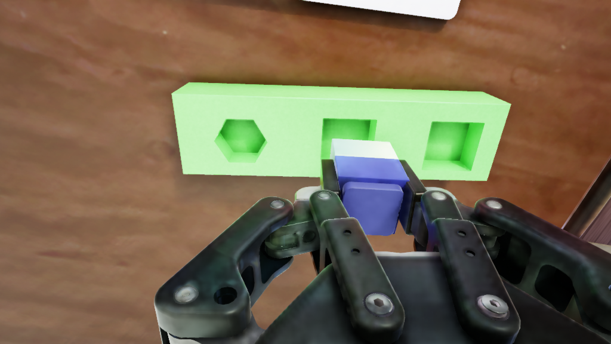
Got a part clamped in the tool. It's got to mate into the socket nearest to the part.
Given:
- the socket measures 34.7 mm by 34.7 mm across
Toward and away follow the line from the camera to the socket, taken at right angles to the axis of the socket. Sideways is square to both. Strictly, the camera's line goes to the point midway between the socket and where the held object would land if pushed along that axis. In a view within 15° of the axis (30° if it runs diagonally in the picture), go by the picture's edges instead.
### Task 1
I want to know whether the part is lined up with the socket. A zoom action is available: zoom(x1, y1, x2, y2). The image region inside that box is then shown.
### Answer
zoom(270, 110, 430, 270)
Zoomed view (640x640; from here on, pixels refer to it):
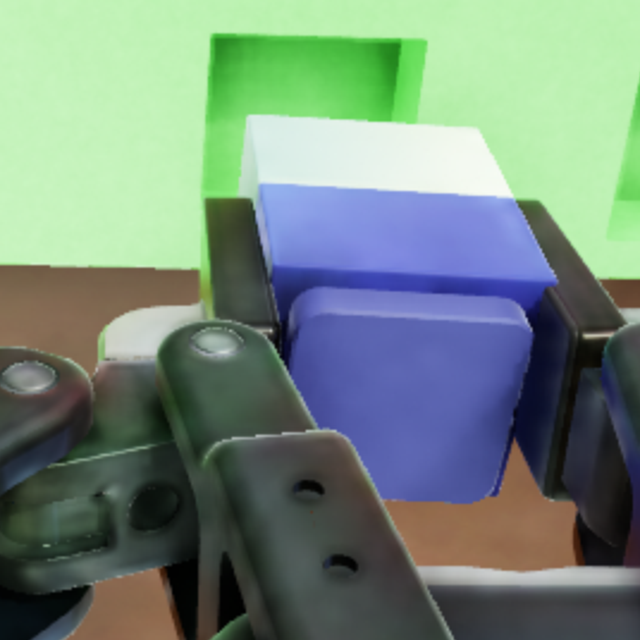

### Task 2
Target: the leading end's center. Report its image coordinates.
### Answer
(346, 221)

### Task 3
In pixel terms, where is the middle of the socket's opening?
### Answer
(309, 138)

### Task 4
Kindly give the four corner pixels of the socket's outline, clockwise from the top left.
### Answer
(210, 32), (428, 39), (401, 235), (198, 231)

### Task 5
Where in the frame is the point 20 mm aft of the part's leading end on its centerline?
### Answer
(367, 298)

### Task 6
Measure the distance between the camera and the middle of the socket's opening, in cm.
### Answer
21.6 cm

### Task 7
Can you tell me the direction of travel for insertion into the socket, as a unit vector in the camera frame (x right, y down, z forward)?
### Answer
[-0.02, -0.44, 0.90]

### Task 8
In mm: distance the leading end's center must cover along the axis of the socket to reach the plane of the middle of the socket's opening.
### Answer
33 mm

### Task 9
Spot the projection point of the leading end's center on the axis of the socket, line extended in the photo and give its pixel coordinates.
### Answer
(340, 221)

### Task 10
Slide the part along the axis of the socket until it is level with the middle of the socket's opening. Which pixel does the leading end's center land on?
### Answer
(314, 138)

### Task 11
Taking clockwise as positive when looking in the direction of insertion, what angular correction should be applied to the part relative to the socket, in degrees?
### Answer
-2°

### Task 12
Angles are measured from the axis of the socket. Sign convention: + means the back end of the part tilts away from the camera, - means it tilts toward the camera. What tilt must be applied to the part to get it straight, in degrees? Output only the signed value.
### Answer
-4

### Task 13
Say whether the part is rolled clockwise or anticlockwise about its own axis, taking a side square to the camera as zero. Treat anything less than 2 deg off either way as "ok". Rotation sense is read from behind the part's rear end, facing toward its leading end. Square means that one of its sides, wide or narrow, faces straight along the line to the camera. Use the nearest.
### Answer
Clockwise

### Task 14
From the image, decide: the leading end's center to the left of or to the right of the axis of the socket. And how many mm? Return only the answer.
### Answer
1 mm right

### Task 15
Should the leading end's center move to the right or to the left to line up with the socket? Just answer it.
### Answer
Left

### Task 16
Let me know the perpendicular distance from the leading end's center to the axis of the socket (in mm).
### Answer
1
